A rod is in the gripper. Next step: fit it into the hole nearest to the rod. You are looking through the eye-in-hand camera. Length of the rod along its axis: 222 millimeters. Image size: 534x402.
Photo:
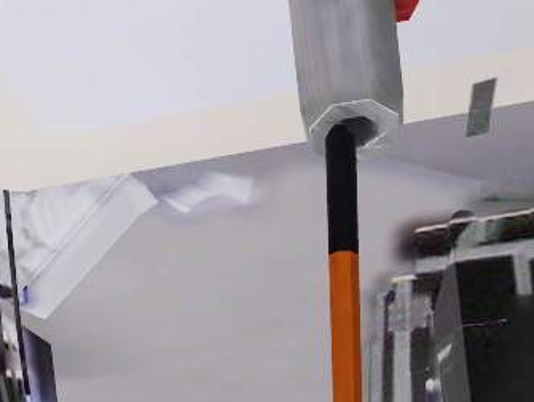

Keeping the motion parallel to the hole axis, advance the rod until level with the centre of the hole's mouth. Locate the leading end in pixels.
(339, 117)

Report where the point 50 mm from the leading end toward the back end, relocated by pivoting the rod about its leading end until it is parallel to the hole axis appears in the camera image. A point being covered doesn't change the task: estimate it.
(363, 348)

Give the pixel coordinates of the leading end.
(340, 127)

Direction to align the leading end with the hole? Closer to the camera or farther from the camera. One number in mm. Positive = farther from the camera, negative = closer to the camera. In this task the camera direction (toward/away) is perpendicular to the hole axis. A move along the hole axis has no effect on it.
+6.4

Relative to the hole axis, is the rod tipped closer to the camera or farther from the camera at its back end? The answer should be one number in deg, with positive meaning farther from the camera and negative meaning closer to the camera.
+6

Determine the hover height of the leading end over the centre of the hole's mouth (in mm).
2.3 mm

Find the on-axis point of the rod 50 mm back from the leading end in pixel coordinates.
(346, 357)

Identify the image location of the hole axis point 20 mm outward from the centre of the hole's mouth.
(364, 220)
